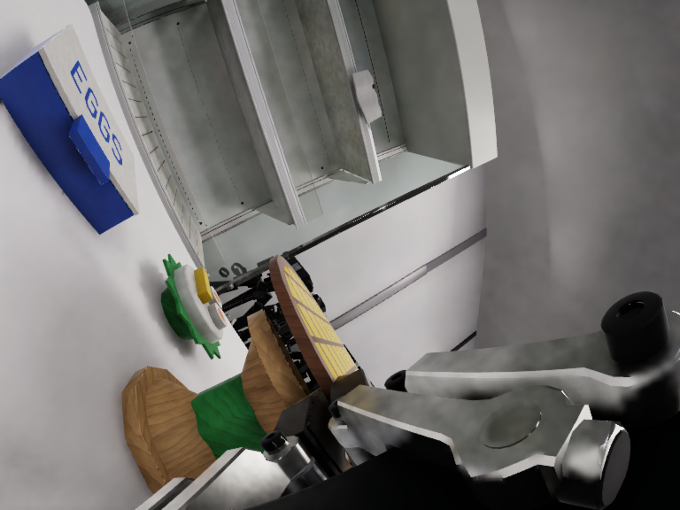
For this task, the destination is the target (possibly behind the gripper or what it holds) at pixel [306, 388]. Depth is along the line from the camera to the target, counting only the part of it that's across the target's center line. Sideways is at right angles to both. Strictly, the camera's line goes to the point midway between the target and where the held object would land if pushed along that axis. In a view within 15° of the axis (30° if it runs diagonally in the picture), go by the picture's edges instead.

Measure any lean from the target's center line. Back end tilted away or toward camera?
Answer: toward
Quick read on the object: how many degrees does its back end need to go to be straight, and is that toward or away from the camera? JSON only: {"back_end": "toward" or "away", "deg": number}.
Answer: {"back_end": "away", "deg": 11}
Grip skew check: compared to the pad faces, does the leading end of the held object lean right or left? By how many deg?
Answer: Hard to tell from this view: somewhere between 95° left and 67° left. A closer look or another angle would help.
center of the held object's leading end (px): [343, 376]
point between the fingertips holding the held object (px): [336, 382]
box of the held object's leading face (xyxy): [268, 258, 411, 496]
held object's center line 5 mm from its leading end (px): [350, 372]
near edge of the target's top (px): [302, 389]
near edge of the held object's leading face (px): [321, 391]
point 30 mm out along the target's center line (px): [353, 362]
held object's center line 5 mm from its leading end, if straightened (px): [350, 372]
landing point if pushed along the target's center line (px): [310, 394]
